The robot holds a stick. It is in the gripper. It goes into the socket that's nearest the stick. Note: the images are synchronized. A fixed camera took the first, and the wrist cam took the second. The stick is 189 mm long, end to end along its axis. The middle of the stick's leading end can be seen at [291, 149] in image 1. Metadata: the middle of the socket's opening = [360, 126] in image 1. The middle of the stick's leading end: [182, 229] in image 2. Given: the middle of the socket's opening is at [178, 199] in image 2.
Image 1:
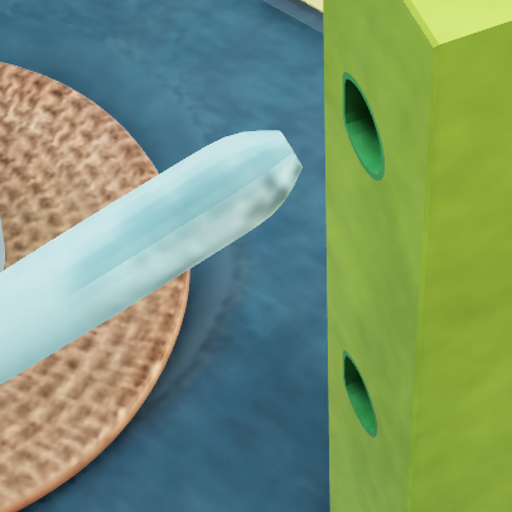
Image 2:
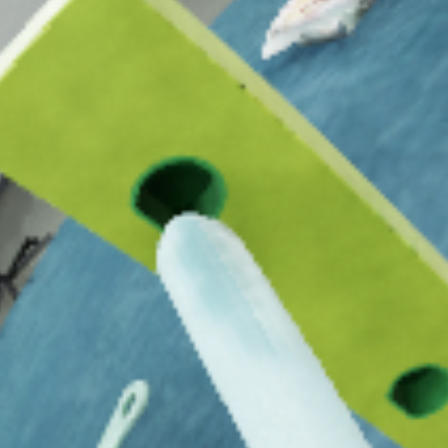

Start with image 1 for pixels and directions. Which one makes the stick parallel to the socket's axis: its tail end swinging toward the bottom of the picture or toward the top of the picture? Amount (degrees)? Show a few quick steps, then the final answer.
Leading end at [291, 149]
30 mm back along its center line: [123, 252]
If it were straight, that would be at [104, 213]
The difference has a component of 43.9 px toward the bottom of the picture
At about 6.67 px/mm, that's 43.9 / 6.67 = 6.6 mm
Its tail end leans asin(6.6 / 30) = 13° that way, so its leading end points toward the top of the picture
Answer: Up, 13°

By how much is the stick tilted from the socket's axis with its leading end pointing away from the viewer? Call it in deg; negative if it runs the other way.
-15
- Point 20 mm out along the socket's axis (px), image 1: [239, 168]
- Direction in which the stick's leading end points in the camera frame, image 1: [0.85, -0.52, -0.05]
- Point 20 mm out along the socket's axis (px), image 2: [187, 251]
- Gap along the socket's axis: 11.4 mm
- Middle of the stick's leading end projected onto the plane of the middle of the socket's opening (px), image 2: [177, 201]
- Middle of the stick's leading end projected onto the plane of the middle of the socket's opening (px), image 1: [359, 125]
